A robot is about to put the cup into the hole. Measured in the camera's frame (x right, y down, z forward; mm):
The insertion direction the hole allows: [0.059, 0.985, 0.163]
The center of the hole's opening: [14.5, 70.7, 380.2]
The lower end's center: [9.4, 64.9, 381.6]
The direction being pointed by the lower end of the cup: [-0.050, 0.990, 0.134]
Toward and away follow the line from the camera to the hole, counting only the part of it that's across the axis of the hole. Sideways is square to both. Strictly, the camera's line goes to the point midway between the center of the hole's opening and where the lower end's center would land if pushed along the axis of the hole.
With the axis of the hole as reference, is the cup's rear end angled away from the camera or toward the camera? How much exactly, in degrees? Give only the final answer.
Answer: away, 1.8°
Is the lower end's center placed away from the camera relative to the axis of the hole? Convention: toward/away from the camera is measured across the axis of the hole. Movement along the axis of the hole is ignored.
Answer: yes
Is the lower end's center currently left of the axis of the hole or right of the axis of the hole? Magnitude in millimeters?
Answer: left, 5 mm
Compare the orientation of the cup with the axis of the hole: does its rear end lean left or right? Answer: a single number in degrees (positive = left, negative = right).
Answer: -6.2
